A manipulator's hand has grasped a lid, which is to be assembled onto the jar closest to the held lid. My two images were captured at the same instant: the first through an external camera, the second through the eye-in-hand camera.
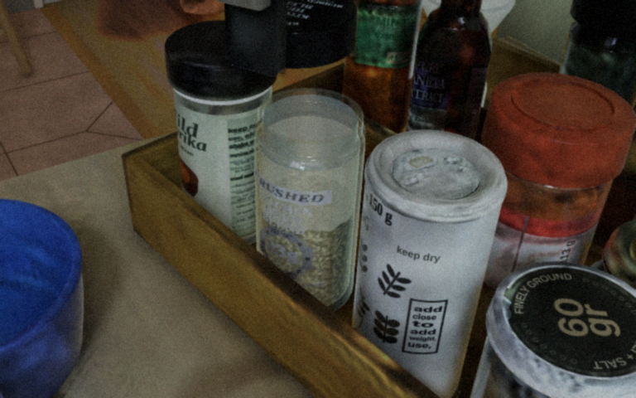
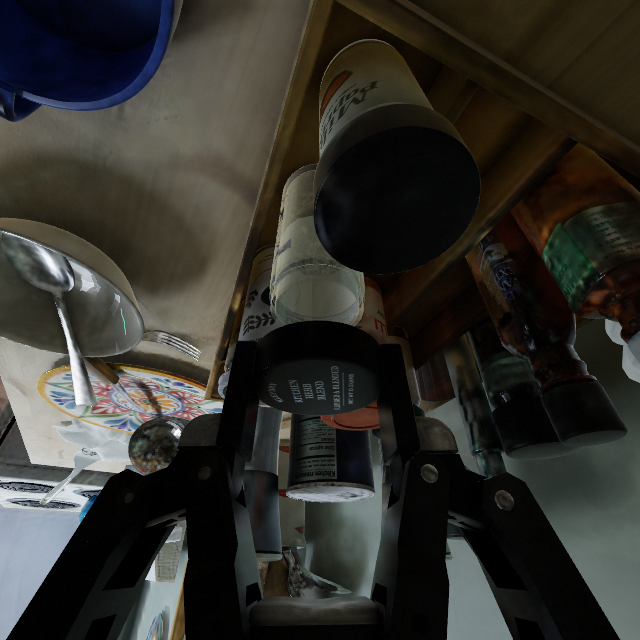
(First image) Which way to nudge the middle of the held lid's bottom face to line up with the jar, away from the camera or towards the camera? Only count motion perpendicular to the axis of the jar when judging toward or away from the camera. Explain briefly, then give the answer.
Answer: The first image: leading end at [293, 39], jar at [310, 113]
The second image: leading end at [318, 358], jar at [317, 311]
Let g be the gap along the axis, d the offset away from the first image's camera, and s the offset to the right in the first image
s ≈ -7.6 mm
In the first image it looks 28.5 mm out along the axis: 0.86 g + 0.51 d + 0.01 s = 28.5
In the second image it looks 0.7 mm across the axis (right is positive): 0.9 d + 0.44 s = 0.7
Solving: g = 30.6 mm, d = 4.5 mm
Answer: towards
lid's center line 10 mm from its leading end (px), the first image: [293, 15]
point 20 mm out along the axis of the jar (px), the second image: [316, 347]
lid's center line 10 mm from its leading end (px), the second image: [318, 381]
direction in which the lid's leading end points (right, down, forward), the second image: [0.00, -0.79, 0.61]
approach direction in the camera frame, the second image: [0.00, -0.79, 0.61]
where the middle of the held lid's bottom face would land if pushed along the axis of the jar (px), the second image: [318, 299]
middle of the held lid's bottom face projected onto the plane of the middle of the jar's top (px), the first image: [292, 107]
